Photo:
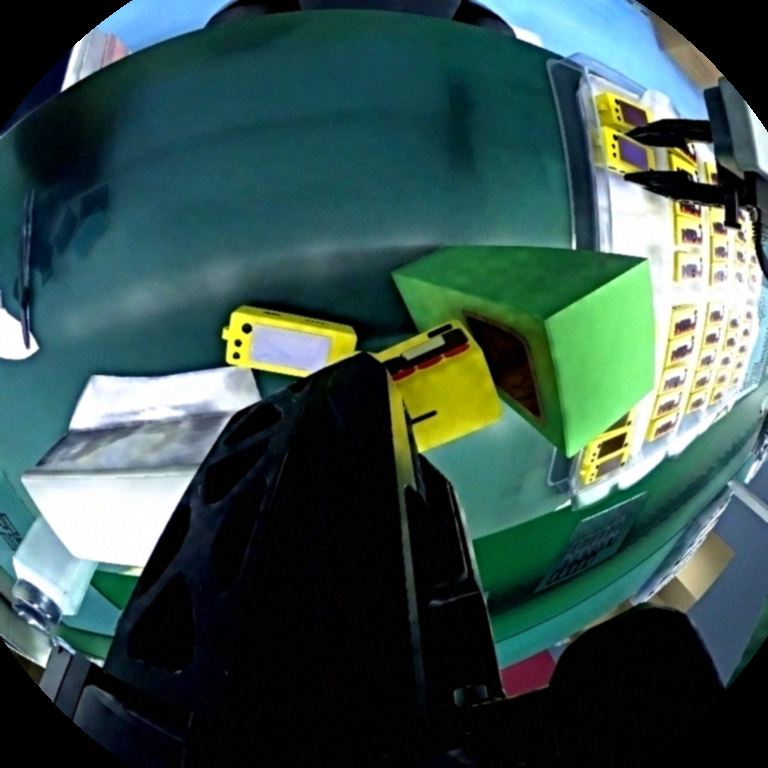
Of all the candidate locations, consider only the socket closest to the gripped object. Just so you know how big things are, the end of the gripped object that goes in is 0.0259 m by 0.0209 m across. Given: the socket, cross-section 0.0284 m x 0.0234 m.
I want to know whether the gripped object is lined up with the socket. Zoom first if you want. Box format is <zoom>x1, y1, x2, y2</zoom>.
<zoom>400, 240, 590, 430</zoom>
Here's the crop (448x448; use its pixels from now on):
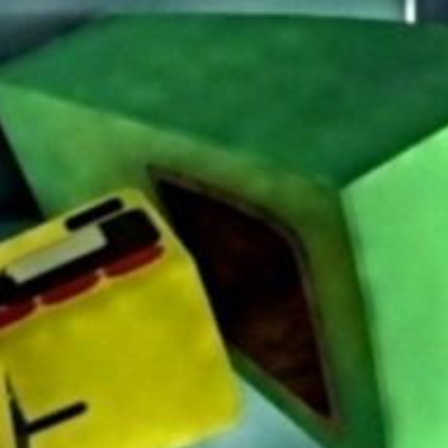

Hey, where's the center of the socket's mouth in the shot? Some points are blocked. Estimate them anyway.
(241, 289)

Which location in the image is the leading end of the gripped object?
(191, 290)

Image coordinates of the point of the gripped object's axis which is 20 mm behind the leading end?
(26, 362)

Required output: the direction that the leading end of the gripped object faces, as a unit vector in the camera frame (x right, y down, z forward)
[0.90, -0.39, -0.20]

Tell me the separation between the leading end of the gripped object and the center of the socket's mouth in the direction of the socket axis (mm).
5.2 mm

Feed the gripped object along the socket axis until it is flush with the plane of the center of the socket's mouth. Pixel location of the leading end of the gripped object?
(229, 268)

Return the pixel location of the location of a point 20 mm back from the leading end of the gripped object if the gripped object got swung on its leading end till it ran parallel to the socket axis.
(32, 379)

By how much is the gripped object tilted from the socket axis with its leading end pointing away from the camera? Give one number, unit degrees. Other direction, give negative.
-11

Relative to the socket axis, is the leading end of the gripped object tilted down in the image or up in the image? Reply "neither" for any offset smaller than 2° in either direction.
down

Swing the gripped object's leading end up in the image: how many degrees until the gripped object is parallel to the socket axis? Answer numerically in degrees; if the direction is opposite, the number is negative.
6

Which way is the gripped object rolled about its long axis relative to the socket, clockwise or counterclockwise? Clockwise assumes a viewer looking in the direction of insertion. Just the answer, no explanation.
counterclockwise

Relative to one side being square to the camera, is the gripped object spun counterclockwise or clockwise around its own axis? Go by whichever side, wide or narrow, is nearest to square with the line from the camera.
clockwise
